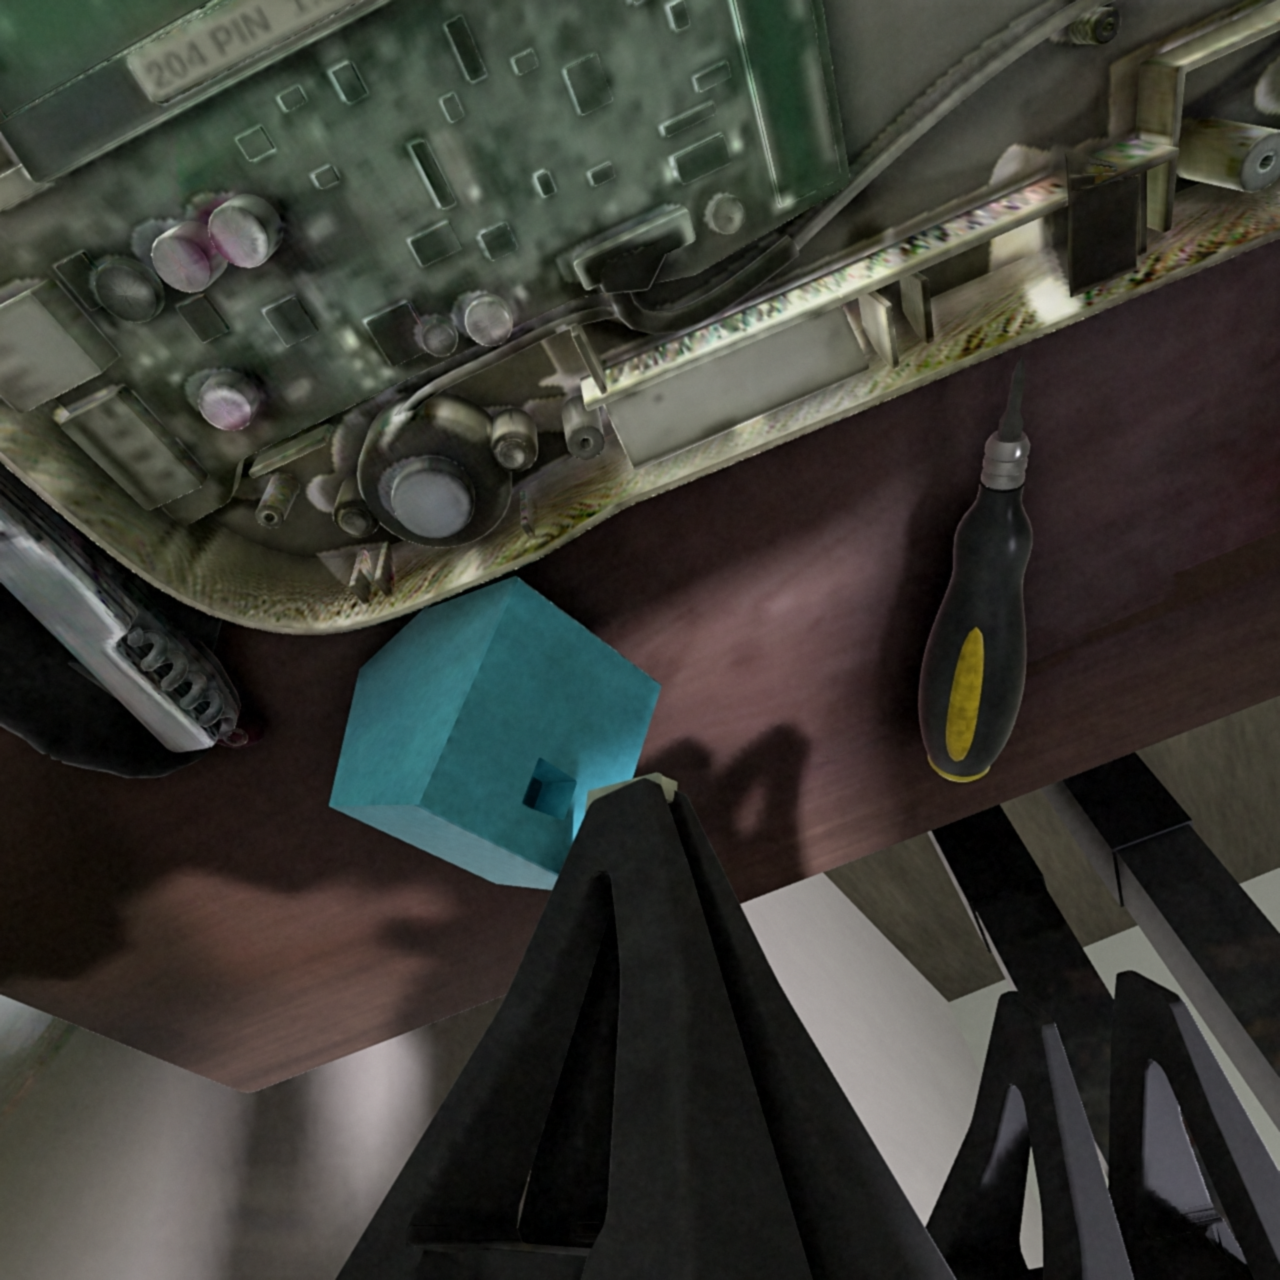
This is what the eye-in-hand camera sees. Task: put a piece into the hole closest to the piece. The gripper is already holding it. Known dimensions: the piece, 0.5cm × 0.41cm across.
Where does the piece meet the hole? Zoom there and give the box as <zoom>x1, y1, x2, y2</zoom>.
<zoom>480, 690, 710, 920</zoom>
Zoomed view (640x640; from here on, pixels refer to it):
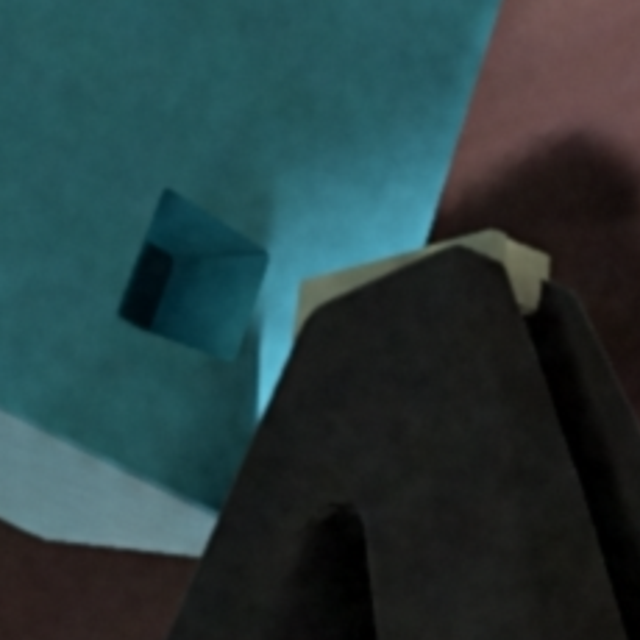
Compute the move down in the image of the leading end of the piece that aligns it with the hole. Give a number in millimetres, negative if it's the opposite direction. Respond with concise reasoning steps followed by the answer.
Leading end at (324, 322), hole at (197, 281)
Gap along the axis ≈ 8.5 mm
Pushed straight in, it lands at (240, 323)
Its miss has a component of 42.6 px down in the image
Scale that way ≈ 15.71 px/mm
Offset = 42.6 / 15.71 = 2.7 mm
=> -2.7
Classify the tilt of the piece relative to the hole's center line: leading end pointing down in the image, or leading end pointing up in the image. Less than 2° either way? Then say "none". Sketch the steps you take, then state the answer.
Leading end at (324, 322)
10 mm back along its center line: (431, 296)
If it were straight, that would be at (433, 321)
The difference has a component of 24.7 px up in the image
At about 17.18 px/mm, that's 24.7 / 17.18 = 1.4 mm
Its rear end leans asin(1.4 / 10) = 8° that way, so its leading end points down in the image
=> down
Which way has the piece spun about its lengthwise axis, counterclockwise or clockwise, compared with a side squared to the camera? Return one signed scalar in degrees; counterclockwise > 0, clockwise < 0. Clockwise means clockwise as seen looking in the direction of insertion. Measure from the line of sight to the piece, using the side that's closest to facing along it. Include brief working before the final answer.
Across its leading end, its midline runs from (320, 354) to (328, 290)
Square to the camera, that would run from (331, 355) to (317, 290)
So it's rolled about 26° clockwise
=> -26
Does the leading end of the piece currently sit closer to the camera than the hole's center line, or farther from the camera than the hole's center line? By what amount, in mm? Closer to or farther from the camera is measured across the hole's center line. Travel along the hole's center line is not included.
farther, 3.5 mm
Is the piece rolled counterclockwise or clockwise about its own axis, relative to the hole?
counterclockwise
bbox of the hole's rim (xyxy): [119, 187, 268, 360]
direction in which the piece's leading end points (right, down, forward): [-0.67, 0.30, 0.68]
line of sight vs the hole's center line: 37°
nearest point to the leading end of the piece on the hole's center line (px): (280, 278)
